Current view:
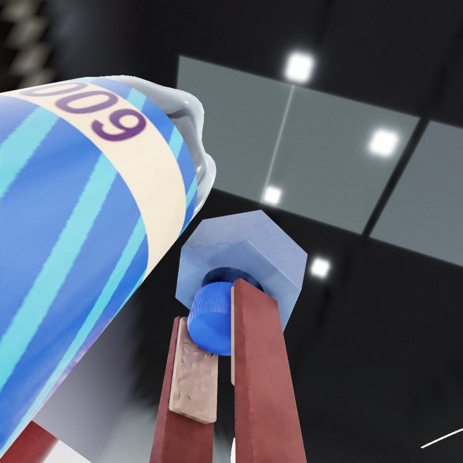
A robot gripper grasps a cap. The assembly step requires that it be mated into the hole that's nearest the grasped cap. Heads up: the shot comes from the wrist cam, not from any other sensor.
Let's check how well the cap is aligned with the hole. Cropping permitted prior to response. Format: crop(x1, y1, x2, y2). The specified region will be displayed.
crop(180, 220, 310, 350)
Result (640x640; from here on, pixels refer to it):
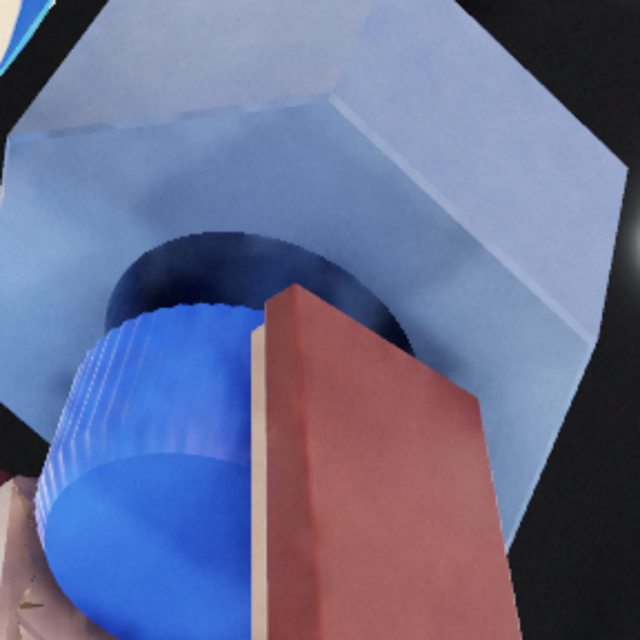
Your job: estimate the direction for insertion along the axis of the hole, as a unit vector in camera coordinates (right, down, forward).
[0.29, -0.50, 0.81]
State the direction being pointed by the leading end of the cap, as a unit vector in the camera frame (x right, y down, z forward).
[0.16, -0.55, 0.82]
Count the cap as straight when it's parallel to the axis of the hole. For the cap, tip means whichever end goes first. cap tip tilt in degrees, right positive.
-7.7
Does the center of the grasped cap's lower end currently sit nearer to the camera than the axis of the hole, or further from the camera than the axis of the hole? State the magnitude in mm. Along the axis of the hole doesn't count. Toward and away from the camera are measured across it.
3 mm further
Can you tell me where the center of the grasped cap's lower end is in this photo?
(231, 427)
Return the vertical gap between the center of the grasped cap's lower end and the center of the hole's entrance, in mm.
5
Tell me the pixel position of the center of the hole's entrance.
(259, 366)
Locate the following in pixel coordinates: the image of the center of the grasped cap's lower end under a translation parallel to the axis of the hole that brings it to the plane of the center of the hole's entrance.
(248, 387)
